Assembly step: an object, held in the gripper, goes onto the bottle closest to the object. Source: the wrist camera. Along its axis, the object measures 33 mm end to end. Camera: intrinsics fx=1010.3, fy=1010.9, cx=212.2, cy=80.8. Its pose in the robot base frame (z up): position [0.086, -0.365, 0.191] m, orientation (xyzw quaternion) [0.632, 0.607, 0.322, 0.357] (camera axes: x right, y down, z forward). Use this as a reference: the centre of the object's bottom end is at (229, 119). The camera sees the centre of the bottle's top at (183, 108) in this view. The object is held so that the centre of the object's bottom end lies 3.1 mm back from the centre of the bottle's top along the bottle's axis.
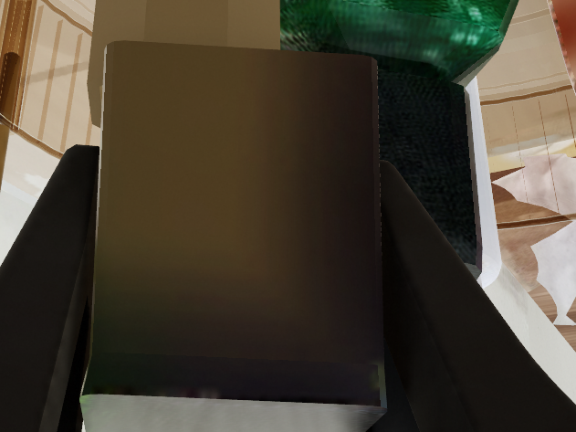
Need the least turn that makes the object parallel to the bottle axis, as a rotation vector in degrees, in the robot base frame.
[0, -3, 0]

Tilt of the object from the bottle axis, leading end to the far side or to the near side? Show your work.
If it were straight, the object would be seen about 60° from end-on
It's seen about 63° from end-on
Its back end leans 63 - 60 = 3° to the far side, so its leading end points to the near side
Answer: near side

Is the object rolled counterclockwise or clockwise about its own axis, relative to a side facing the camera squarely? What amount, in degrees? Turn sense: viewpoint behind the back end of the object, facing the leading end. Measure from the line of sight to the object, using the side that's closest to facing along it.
clockwise, 5°

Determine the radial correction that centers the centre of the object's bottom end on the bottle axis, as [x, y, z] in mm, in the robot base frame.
[2.6, -5.6, 0.0]

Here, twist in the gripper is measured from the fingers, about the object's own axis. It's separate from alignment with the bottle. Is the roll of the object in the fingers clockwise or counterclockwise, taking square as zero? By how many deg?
0°

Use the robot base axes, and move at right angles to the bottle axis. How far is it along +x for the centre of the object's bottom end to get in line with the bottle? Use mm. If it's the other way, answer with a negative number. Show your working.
Move right ≈ -5.4 mm, along [0.08, 1.00, 0.00]
Move to the far side ≈ 3.0 mm, along [1.00, -0.08, 0.00]
x: -5.4 × 0.08 + 3.0 × 1.0 = 2.6 mm
Answer: 2.6

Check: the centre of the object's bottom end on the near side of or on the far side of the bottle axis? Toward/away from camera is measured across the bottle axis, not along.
near side

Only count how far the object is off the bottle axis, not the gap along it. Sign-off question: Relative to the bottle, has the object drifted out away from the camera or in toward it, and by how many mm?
In toward the camera, 3.0 mm

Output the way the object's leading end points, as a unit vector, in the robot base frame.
[-0.05, 0.00, -1.00]

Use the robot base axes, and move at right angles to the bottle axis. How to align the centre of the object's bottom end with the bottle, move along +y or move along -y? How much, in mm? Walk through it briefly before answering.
Move right ≈ -5.4 mm, along [0.08, 1.00, 0.00]
Move to the far side ≈ 3.0 mm, along [1.00, -0.08, 0.00]
y: -5.4 × 1.0 + 3.0 × -0.08 = -5.6 mm
Answer: -y, 5.6 mm

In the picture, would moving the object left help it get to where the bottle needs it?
Yes

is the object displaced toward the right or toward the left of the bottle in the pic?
toward the right

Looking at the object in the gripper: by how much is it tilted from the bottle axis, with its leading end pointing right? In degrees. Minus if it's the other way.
0

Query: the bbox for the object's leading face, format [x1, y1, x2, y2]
[104, 39, 381, 182]

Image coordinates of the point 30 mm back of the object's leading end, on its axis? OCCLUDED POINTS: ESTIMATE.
(224, 392)

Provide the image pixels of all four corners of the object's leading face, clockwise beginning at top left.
(104, 39), (381, 55), (327, 182), (108, 170)

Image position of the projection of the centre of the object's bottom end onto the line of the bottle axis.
(182, 131)

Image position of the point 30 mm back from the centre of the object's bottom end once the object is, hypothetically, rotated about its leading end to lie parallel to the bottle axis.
(224, 388)

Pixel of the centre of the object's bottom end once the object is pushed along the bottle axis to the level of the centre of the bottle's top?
(230, 96)
